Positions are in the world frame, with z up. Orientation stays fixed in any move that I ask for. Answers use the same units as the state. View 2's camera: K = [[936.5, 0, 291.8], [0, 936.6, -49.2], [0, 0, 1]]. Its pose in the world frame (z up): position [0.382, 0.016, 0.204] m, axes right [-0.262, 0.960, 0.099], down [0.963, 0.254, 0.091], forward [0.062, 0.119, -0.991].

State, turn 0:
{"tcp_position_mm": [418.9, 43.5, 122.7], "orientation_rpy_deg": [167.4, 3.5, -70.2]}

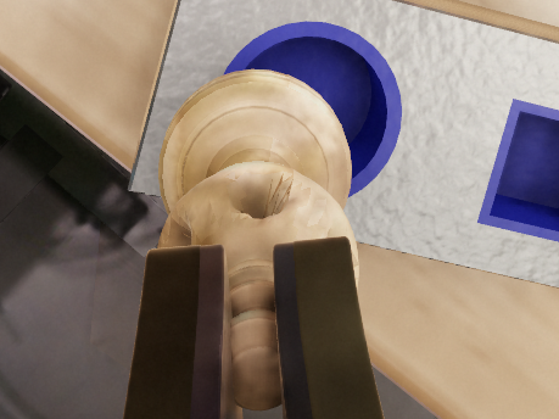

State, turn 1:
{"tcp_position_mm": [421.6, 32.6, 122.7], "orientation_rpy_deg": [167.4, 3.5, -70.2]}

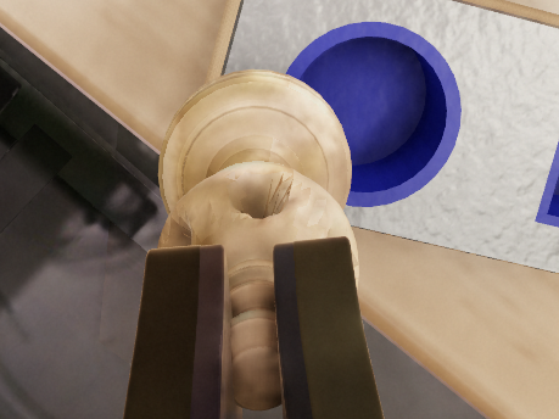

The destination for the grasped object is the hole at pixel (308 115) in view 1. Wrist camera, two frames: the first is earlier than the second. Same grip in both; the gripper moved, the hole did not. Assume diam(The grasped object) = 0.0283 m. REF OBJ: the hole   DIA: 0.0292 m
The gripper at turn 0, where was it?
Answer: [418.9, 43.5, 122.7]
